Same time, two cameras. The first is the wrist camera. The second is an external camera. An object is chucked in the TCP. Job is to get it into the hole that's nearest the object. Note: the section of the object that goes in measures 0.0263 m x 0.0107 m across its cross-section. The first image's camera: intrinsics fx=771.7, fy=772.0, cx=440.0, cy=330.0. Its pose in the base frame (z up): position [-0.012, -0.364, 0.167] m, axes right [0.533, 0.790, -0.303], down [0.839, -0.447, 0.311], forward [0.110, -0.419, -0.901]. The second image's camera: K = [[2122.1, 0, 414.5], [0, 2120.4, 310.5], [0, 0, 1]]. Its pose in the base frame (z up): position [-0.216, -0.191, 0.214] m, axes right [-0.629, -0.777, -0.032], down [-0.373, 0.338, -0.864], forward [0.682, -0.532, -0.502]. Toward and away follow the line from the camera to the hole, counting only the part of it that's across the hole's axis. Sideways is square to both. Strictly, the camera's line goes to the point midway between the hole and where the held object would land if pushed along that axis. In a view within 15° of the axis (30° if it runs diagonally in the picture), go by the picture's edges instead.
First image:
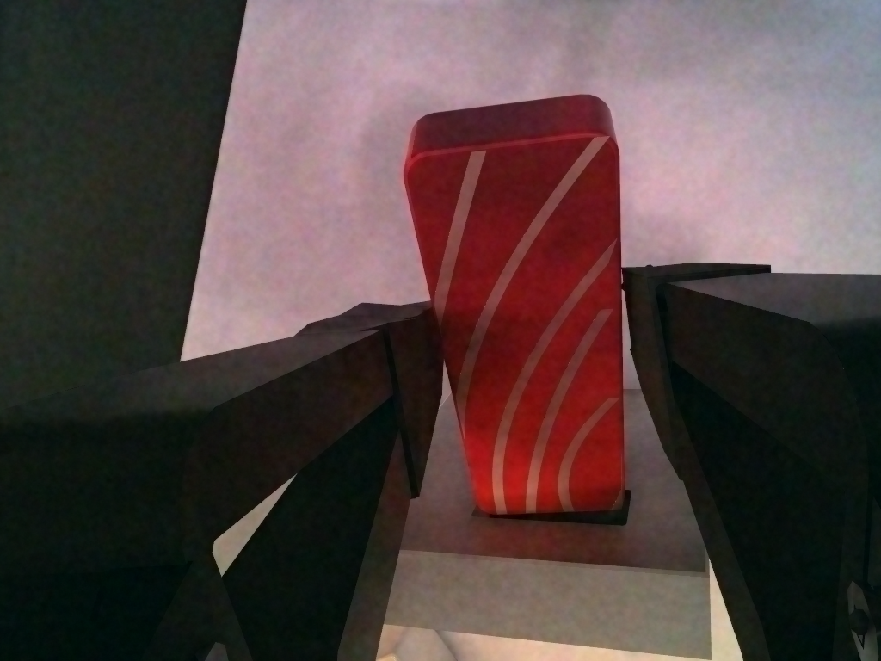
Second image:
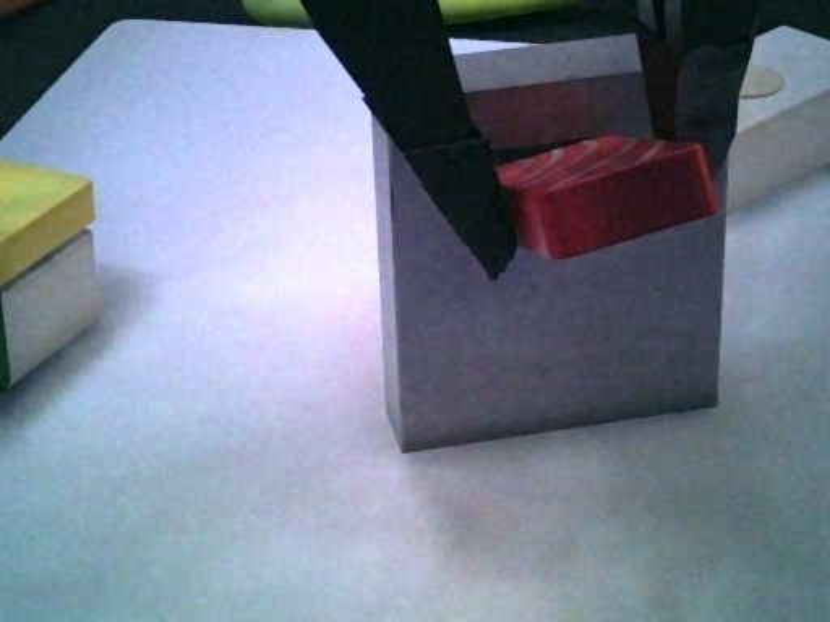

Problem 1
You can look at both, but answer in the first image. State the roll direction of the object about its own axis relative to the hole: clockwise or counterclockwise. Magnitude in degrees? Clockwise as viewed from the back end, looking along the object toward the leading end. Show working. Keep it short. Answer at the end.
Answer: Across its leading end, its midline runs from (484, 493) to (619, 486)
Matched to the hole, that would run from (485, 483) to (619, 497)
So it's rolled about 10° counterclockwise
Answer: counterclockwise, 10°
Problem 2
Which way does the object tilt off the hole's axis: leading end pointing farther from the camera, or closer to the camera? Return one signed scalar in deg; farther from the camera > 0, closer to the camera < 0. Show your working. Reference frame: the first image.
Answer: If it were straight, the object would be seen about 61° from end-on
It's seen about 36° from end-on
Its back end leans 61 - 36 = 25° closer to the camera, so its leading end points farther from the camera
Answer: 25
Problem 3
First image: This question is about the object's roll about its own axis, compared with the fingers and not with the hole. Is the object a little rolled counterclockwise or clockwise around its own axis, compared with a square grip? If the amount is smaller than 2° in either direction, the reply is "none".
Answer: none
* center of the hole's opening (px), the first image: (551, 503)
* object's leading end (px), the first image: (550, 490)
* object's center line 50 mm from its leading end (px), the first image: (525, 280)
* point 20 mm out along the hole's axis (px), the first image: (543, 404)
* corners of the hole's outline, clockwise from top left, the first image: (487, 483), (631, 489), (626, 525), (470, 516)
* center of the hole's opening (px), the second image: (538, 175)
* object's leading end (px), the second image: (542, 183)
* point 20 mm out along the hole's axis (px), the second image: (568, 224)
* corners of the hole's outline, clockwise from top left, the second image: (462, 153), (613, 134), (612, 196), (464, 215)
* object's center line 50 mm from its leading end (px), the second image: (596, 195)
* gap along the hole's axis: 2.4 mm
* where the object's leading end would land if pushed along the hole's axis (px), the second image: (539, 177)
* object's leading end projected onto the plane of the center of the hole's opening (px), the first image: (551, 501)
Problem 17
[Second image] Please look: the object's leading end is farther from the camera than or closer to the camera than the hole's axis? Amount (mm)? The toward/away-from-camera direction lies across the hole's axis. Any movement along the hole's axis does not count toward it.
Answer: farther, 0.5 mm
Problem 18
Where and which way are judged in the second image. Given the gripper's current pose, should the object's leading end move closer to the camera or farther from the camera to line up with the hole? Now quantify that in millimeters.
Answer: closer, 0.5 mm
